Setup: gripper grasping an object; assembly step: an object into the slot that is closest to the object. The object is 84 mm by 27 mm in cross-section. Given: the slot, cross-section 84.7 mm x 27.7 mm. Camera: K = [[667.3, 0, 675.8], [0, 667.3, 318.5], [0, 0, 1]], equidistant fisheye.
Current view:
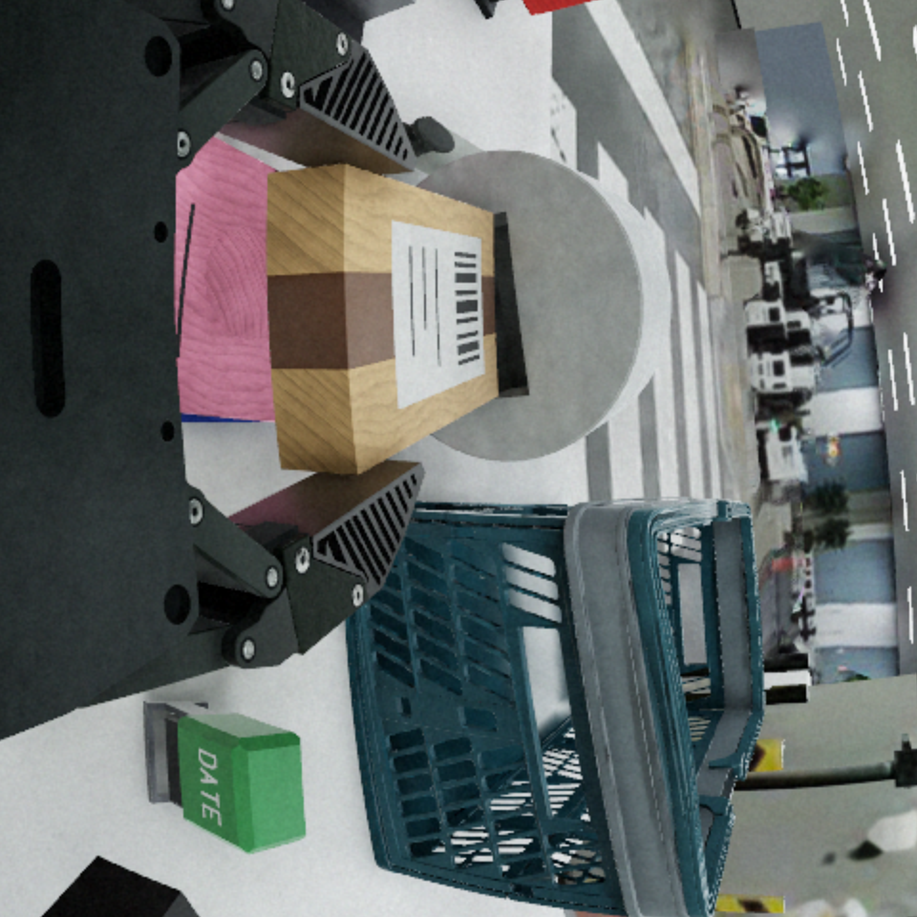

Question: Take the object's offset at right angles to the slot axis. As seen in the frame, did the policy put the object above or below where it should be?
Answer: Above
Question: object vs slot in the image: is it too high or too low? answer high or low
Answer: high
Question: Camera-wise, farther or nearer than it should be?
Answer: Farther
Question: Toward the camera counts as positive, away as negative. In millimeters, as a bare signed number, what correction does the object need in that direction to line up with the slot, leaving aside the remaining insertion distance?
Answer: 9.7
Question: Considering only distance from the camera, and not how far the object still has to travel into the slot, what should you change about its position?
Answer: Move it closer to the camera
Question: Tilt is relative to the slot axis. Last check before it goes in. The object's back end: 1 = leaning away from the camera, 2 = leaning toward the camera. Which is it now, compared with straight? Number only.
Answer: 2
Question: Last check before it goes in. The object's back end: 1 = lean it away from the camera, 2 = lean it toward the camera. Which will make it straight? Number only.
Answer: 1
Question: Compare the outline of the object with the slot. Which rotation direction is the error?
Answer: Clockwise
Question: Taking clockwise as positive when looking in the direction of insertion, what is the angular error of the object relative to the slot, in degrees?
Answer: 6.3°
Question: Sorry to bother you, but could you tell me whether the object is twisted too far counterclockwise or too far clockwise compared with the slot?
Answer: Clockwise
